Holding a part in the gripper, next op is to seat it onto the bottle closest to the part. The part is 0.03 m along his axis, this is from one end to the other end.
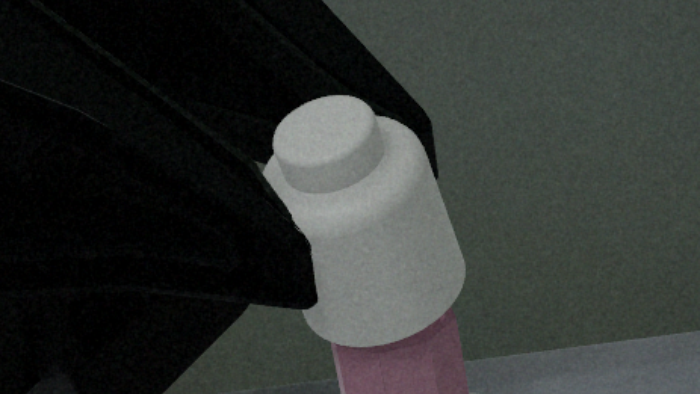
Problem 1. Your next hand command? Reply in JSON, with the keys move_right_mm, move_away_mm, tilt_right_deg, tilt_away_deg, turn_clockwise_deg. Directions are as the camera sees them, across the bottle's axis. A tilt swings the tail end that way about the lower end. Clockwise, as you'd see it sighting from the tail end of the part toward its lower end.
{"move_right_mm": 0.1, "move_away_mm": -0.2, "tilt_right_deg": 8, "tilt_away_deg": 14, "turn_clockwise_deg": 0}
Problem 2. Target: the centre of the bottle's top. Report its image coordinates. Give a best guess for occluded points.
[390, 319]
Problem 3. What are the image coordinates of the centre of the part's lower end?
[383, 286]
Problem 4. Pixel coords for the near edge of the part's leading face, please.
[396, 341]
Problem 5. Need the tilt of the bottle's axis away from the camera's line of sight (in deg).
62 degrees
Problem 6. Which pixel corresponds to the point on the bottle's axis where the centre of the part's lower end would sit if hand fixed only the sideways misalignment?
[384, 286]
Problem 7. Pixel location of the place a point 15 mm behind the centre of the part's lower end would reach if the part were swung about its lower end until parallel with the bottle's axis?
[365, 190]
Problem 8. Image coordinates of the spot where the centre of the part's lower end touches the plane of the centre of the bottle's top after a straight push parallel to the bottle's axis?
[389, 319]
